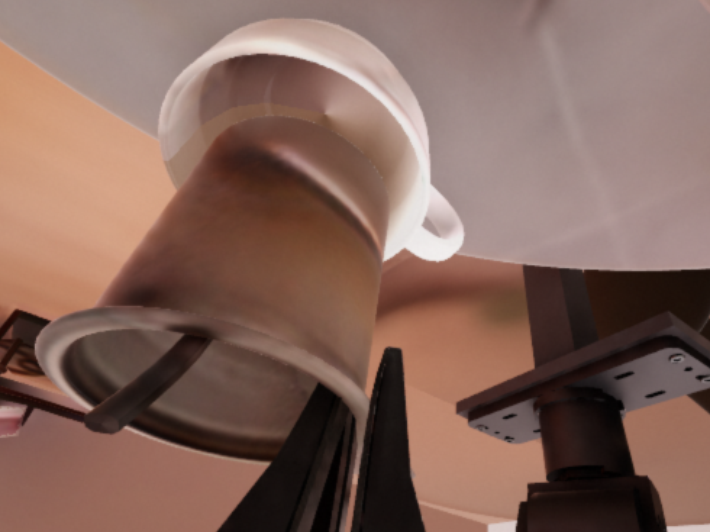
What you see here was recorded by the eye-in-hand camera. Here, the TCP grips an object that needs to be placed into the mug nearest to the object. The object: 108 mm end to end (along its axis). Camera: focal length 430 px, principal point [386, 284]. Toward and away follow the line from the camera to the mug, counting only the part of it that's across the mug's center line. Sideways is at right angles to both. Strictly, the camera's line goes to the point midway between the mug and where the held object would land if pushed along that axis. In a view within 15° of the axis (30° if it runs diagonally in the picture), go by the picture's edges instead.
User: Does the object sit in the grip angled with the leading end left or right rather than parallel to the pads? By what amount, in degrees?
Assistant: 0 degrees
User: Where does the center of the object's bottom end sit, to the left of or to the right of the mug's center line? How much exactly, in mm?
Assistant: right, 2.6 mm
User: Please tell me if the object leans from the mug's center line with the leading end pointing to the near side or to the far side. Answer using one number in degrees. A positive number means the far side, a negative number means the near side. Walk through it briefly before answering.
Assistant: If it were straight, the object would be seen about 43° from end-on
It's seen about 43° from end-on
Its back end leans 43 - 43 = 0°
Answer: 0
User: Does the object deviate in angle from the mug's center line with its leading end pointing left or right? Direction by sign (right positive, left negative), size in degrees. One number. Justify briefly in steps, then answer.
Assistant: Leading end at [298, 202]
50 mm back along its center line: [258, 305]
If it were straight, that would be at [259, 306]
The difference has a component of 1.3 px left
At about 3.35 px/mm, that's 1.3 / 3.35 = 0.4 mm
Its back end leans asin(0.4 / 50) = 0° that way
Answer: 0
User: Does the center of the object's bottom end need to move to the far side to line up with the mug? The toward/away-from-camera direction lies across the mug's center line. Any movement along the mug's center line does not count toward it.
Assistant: no
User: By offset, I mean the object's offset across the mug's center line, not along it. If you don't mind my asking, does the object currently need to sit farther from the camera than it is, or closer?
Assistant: closer
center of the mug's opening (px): [296, 187]
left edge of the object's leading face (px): [204, 163]
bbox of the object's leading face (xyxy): [204, 115, 389, 265]
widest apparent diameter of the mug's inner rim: 272 px
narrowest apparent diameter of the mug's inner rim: 199 px
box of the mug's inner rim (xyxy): [165, 54, 421, 271]
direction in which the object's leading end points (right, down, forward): [0.11, -0.76, 0.64]
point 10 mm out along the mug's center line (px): [289, 204]
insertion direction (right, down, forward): [0.11, -0.77, 0.63]
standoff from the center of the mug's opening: 3.6 mm
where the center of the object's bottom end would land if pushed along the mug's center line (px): [300, 196]
